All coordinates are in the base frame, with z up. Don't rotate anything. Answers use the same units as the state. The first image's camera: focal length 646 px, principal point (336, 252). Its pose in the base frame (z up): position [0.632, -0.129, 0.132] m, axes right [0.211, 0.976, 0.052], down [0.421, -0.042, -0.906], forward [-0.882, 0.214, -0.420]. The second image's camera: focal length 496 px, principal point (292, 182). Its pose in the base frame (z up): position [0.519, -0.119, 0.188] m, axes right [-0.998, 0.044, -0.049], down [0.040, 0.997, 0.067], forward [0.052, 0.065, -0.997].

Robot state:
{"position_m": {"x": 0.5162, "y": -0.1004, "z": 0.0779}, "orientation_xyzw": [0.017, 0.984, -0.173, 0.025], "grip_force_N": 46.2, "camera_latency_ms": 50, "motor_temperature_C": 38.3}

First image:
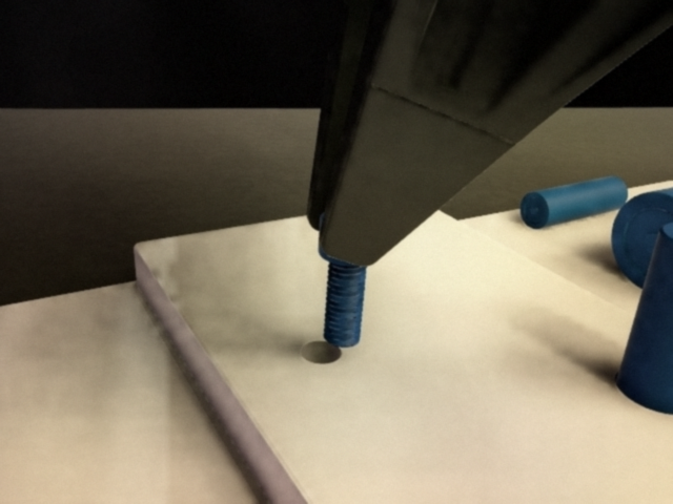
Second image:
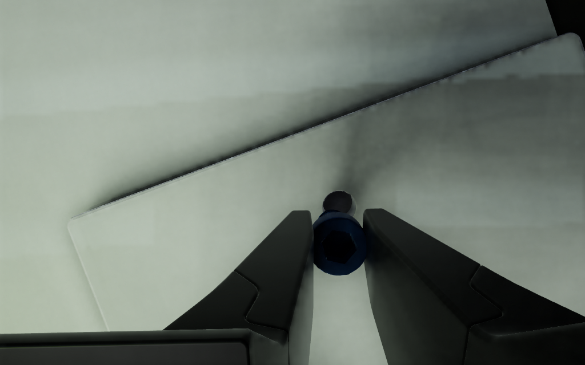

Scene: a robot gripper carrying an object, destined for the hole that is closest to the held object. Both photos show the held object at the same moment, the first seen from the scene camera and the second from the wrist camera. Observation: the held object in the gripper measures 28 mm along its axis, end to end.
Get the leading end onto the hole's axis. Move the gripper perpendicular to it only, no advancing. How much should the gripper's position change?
{"x": -0.0023, "y": -0.0040, "z": 0.0000}
